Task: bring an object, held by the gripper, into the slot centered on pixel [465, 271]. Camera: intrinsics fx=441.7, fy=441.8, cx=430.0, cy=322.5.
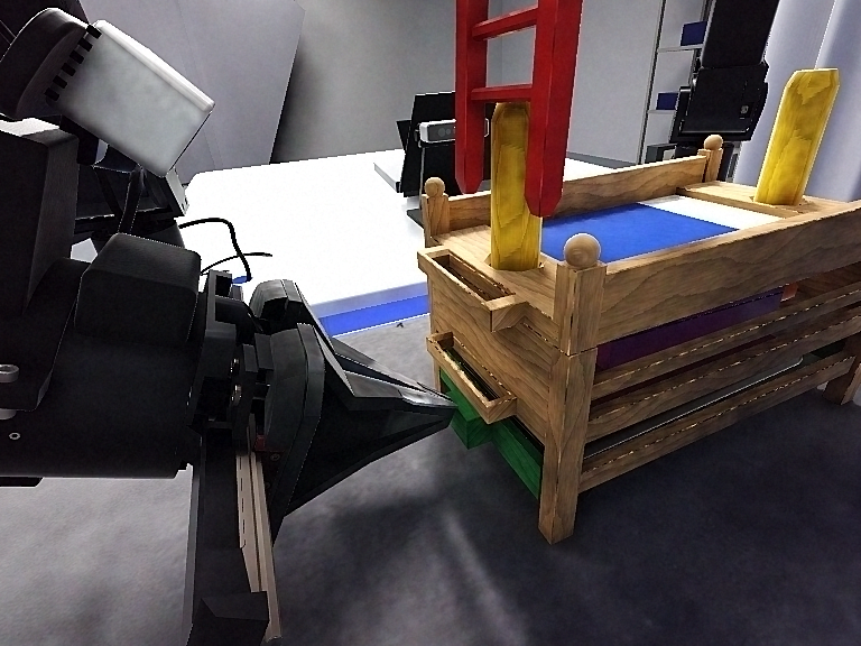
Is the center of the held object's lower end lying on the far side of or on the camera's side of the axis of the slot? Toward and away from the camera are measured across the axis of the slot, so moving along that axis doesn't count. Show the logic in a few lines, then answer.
Leading end at (500, 203), slot at (465, 271)
Gap along the axis ≈ 27.4 mm
Pushed straight in, it lands at (499, 286)
Its miss has a component of 16.4 px towards the camera
Scale that way ≈ 1.15 px/mm
Offset = 16.4 / 1.15 = 14.3 mm
Final answer: Camera's side

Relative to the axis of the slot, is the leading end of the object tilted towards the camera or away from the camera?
Towards

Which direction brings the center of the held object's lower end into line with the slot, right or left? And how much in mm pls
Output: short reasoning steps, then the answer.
Leading end at (500, 203), slot at (465, 271)
Gap along the axis ≈ 27.4 mm
Pushed straight in, it lands at (499, 286)
Its miss has a component of 34.1 px right
Scale that way ≈ 2.92 px/mm
Offset = 34.1 / 2.92 = 11.7 mm
Final answer: Left, 11.7 mm
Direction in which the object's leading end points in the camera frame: [0.02, 0.90, 0.44]
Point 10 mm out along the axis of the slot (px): (464, 244)
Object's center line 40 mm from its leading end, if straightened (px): (501, 46)
